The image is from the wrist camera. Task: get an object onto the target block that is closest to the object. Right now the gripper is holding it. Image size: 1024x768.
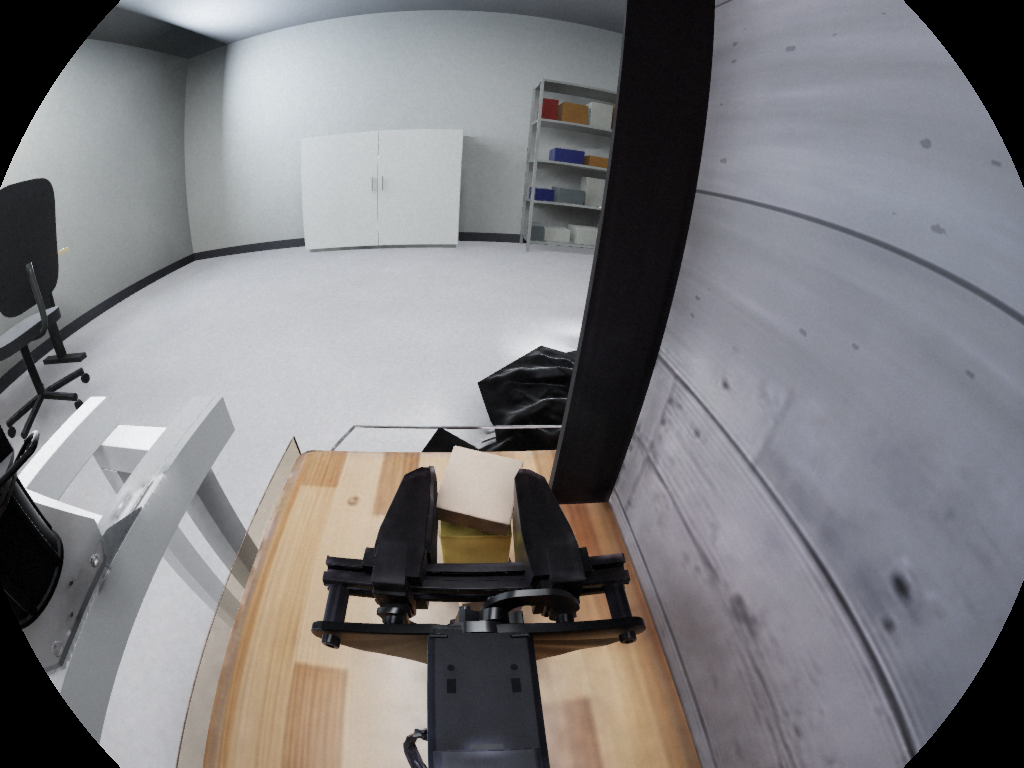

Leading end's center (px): (479, 497)
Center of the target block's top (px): (475, 509)
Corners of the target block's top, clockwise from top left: (442, 486), (506, 486), (512, 535), (439, 535)
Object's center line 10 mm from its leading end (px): (480, 487)
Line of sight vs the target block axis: 39°
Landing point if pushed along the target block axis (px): (479, 506)
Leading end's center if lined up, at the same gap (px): (475, 501)

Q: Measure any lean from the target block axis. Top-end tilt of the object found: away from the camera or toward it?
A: The top end is tilted 17° toward the camera.

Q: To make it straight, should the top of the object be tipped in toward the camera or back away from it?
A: It should be tipped 17 degrees back away from the camera.

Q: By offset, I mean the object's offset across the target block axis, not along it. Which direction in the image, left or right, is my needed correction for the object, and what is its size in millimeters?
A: Left, 2 mm

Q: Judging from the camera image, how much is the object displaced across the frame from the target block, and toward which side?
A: 2 mm toward the right

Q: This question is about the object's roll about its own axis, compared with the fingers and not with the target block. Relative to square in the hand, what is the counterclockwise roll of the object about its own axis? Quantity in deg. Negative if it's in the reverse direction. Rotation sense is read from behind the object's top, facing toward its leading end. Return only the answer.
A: -14

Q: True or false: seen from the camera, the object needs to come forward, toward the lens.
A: True

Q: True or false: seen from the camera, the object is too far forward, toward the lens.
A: False

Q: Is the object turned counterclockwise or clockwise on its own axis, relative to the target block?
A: Clockwise

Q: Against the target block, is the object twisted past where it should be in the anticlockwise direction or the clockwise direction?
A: clockwise
